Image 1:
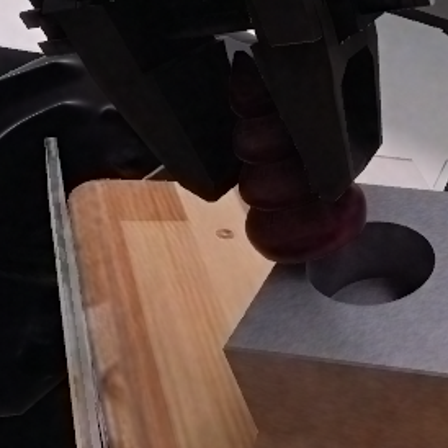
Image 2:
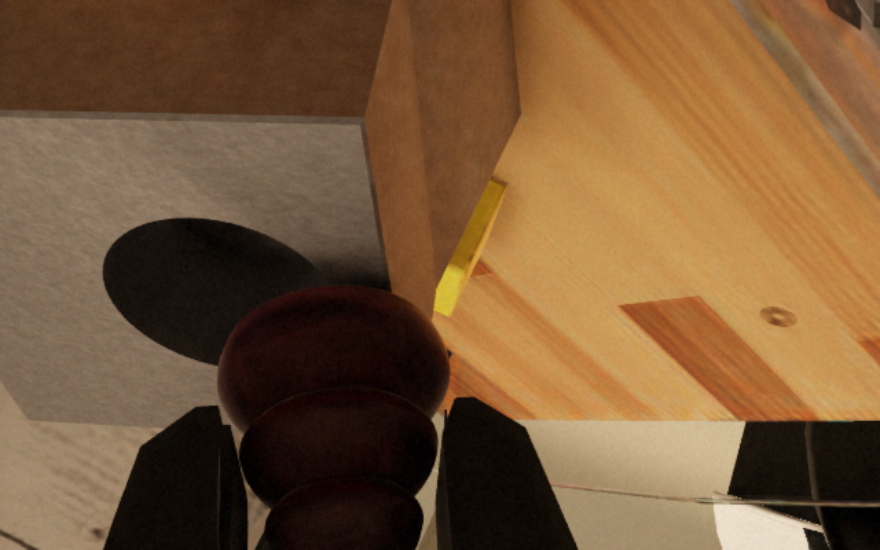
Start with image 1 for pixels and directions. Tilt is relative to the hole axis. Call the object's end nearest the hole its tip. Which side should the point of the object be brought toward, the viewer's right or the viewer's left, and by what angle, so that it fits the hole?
The viewer's left, 11°
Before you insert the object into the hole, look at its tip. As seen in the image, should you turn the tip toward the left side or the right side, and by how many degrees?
The left side, 11 degrees
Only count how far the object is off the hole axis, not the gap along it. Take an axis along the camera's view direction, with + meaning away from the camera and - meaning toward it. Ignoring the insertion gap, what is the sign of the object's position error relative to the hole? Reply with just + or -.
+
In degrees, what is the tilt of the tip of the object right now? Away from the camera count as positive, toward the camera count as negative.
-8°
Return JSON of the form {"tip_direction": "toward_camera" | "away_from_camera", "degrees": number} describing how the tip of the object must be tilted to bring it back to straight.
{"tip_direction": "away_from_camera", "degrees": 8}
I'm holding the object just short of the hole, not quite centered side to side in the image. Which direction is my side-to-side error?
Leftward.
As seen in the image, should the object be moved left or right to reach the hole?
Right
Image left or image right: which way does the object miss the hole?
Image left
